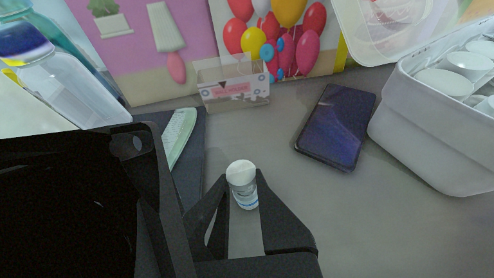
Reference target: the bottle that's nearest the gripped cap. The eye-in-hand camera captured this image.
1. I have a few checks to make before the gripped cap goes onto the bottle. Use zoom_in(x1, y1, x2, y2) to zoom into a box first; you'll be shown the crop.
zoom_in(180, 130, 280, 230)
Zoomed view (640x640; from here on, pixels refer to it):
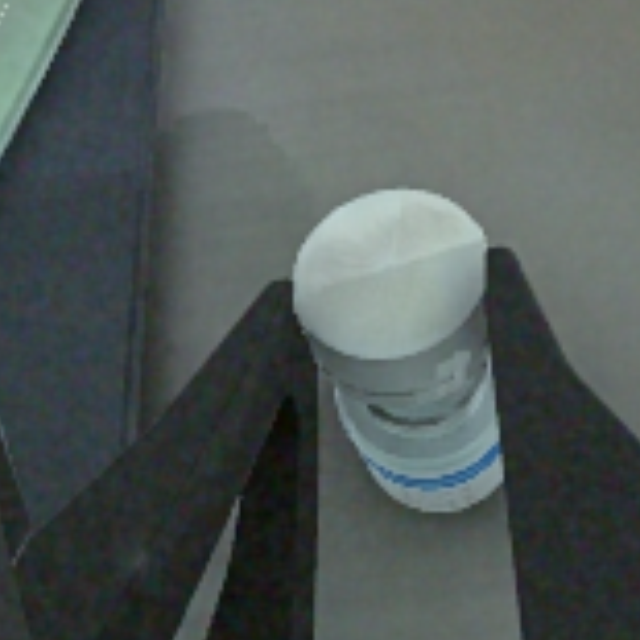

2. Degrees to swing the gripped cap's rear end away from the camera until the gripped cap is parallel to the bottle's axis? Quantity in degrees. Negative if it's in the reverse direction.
-10

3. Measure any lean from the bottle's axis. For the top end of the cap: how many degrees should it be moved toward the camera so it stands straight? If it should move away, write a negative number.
+10°

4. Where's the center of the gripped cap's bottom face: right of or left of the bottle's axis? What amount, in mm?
0 mm

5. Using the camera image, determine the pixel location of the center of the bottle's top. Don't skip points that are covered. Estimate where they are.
(417, 357)

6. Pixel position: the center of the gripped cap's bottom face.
(404, 315)

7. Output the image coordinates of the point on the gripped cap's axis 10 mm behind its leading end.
(391, 276)

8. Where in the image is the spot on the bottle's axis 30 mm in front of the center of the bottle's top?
(390, 277)

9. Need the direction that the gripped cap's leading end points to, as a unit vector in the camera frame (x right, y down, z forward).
[0.15, 0.70, 0.70]

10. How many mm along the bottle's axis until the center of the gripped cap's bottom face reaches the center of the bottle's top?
17 mm

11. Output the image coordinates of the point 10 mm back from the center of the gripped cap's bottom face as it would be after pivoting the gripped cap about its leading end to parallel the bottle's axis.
(394, 286)

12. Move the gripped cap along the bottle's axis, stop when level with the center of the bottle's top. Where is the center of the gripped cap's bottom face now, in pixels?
(417, 356)
